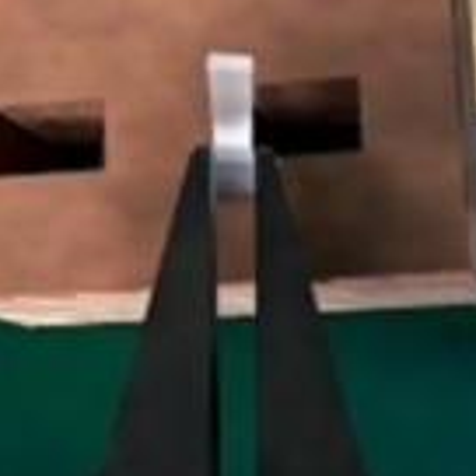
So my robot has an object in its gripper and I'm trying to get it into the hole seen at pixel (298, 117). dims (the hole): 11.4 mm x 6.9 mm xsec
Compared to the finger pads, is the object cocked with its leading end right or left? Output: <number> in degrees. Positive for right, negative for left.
-1
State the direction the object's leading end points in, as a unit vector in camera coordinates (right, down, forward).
[-0.01, 0.43, 0.90]
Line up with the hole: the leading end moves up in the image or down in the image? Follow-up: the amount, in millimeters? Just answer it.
Up, 7 mm
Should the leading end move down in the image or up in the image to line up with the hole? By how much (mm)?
Up, 7 mm
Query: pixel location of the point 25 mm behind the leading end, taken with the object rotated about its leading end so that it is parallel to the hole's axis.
(147, 121)
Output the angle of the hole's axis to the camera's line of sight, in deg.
18°
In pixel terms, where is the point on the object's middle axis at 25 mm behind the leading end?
(229, 87)
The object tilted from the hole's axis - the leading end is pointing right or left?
Left
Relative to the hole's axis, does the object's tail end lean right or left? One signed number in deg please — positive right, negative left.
13
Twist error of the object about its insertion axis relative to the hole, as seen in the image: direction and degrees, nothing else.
clockwise 5°
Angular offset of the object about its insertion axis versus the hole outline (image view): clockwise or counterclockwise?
clockwise
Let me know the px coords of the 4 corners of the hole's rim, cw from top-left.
(236, 86), (358, 75), (362, 150), (237, 159)
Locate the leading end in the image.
(235, 189)
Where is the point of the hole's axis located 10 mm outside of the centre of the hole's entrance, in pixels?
(273, 89)
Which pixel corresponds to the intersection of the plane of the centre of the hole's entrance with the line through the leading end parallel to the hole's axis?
(247, 199)
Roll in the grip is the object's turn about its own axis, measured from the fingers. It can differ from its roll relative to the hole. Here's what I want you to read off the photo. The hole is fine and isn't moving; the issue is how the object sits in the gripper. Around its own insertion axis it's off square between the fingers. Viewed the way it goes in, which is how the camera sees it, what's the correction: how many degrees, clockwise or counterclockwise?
5 degrees counterclockwise
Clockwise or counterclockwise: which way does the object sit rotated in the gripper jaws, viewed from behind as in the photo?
Clockwise
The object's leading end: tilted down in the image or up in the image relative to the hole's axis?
Down
